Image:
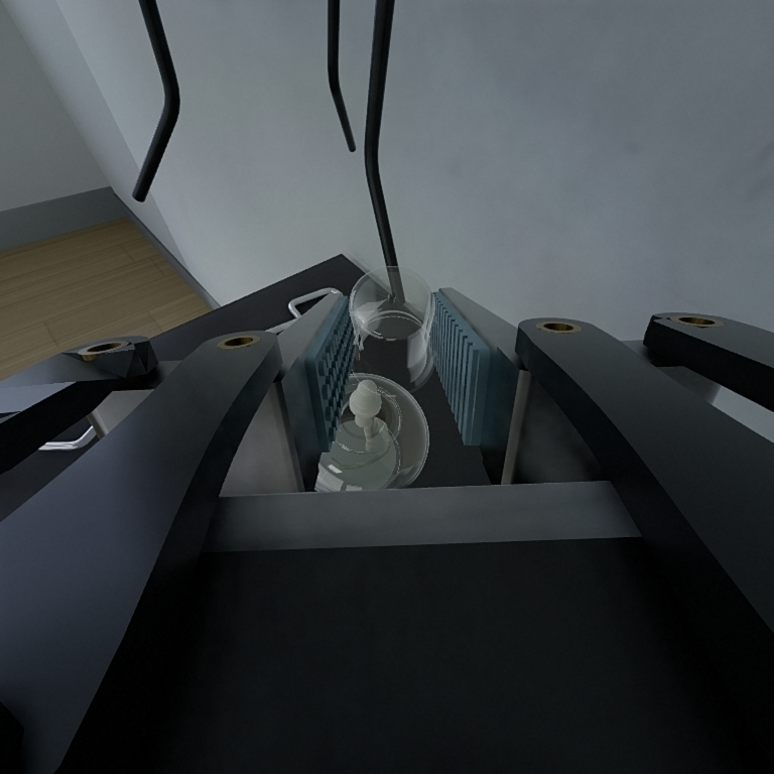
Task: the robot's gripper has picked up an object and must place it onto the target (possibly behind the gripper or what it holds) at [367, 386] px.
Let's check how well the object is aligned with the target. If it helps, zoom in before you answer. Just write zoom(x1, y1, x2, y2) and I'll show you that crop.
zoom(320, 250, 500, 430)
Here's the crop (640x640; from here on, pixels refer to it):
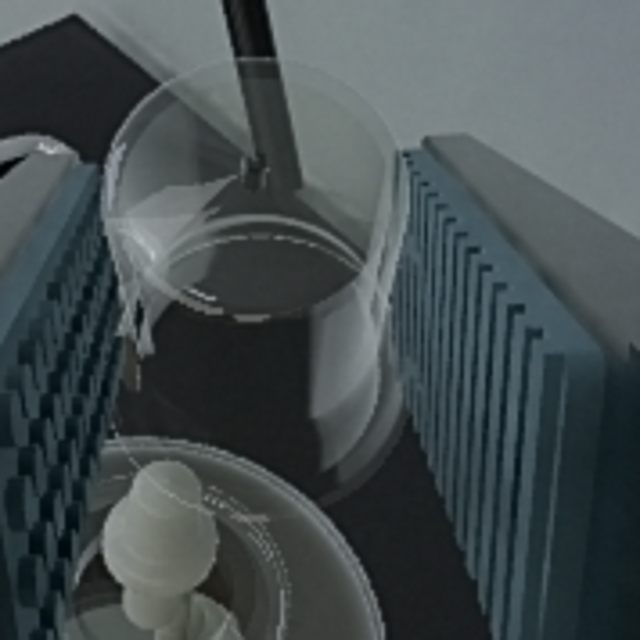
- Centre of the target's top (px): [168, 482]
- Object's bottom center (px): [258, 374]
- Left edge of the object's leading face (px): [107, 353]
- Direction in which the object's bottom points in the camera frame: [0.03, 0.28, 0.96]

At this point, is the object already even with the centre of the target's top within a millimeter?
No
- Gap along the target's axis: 37.9 mm
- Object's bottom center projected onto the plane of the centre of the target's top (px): [221, 536]
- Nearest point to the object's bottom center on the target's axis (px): [190, 311]

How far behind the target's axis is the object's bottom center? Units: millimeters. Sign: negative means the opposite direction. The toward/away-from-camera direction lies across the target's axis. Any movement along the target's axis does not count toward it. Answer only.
-7.3

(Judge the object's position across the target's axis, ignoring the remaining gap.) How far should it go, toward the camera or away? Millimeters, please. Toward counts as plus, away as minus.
-7.3 mm

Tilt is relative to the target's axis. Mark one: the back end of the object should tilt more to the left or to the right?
right

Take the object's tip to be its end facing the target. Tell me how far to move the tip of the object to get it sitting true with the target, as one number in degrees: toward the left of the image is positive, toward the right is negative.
6°

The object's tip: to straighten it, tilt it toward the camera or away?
Toward, by 16°.

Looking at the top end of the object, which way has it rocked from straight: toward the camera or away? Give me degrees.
Toward the camera, 16°

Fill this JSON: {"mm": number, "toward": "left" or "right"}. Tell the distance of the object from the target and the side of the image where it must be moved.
{"mm": 8.8, "toward": "left"}

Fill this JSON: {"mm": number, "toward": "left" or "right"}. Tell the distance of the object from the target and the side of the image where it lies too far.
{"mm": 8.8, "toward": "right"}
